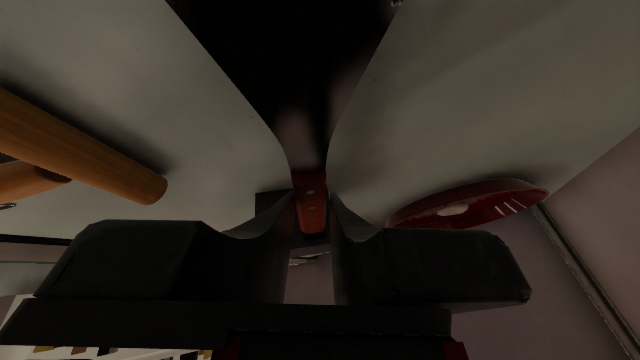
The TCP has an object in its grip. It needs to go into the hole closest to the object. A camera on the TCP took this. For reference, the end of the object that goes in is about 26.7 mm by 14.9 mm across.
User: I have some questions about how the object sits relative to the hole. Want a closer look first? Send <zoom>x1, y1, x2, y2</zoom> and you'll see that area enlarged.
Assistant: <zoom>270, 170, 370, 270</zoom>
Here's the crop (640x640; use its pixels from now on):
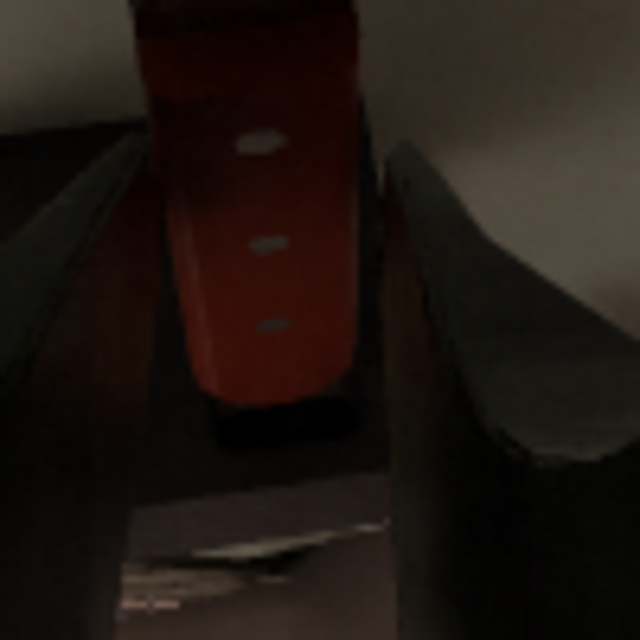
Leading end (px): (272, 361)
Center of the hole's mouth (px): (285, 397)
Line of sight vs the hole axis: 14°
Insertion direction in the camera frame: [0.00, 0.48, 0.88]
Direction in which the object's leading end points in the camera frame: [-0.01, 0.49, 0.87]
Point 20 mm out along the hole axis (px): (282, 366)

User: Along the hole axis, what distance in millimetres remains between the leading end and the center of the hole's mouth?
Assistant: Can't tell exactly when looking along the axis: roughly 6 to 31 mm. A side view would help.
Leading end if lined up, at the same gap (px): (283, 377)
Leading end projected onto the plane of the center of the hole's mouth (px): (275, 381)
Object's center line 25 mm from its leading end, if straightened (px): (267, 316)

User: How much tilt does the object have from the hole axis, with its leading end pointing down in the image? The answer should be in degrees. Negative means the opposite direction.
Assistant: 1

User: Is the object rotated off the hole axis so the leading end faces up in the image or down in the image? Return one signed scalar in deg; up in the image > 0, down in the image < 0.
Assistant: -1

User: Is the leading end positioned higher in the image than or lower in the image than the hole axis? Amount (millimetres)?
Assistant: 3 mm higher

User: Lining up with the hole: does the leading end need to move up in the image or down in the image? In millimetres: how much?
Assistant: 3 mm down

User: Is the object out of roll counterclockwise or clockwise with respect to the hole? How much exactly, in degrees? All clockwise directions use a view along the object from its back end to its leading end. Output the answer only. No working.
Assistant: 1° counterclockwise
